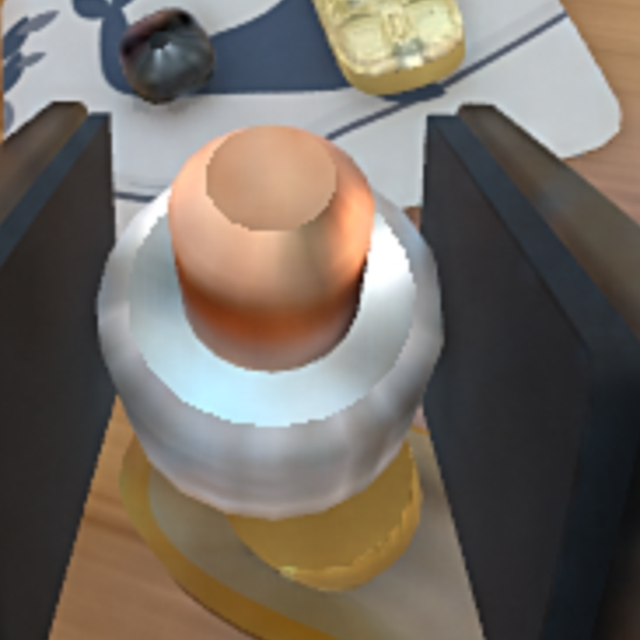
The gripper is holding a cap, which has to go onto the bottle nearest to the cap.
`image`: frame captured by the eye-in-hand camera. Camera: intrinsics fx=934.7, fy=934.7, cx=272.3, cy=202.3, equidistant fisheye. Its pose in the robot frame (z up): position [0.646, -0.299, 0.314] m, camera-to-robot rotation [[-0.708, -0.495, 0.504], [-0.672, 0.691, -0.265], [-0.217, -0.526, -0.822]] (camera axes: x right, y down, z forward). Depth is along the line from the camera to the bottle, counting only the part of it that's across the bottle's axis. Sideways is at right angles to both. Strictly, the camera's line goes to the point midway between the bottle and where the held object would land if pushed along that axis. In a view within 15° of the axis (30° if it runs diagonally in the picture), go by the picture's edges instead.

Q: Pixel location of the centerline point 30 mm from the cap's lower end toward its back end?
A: (270, 222)

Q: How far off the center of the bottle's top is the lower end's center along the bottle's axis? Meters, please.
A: 0.025 m

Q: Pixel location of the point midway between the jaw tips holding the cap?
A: (270, 246)

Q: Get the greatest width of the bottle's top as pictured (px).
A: 197 px

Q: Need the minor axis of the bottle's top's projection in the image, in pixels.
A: 183 px

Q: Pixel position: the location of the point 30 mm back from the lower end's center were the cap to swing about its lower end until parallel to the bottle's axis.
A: (186, 231)

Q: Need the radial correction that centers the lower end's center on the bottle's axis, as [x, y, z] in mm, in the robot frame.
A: [-2.7, 2.8, 0.0]

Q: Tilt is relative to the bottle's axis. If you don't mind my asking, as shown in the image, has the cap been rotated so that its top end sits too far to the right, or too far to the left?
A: Its top end sits 11° too far to the right.

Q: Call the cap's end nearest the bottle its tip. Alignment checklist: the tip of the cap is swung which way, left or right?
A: left

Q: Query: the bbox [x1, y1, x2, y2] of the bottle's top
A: [218, 382, 413, 570]

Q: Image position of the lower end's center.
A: (271, 375)

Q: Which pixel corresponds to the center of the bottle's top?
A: (314, 474)

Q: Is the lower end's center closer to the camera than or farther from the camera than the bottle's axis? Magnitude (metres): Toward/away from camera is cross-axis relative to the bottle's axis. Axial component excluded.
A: Farther, 0.003 m

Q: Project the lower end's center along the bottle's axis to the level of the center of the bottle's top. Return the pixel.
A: (313, 445)

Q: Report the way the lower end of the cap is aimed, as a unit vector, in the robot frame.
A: [0.15, 0.16, -0.98]

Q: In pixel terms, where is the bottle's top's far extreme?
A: (266, 397)
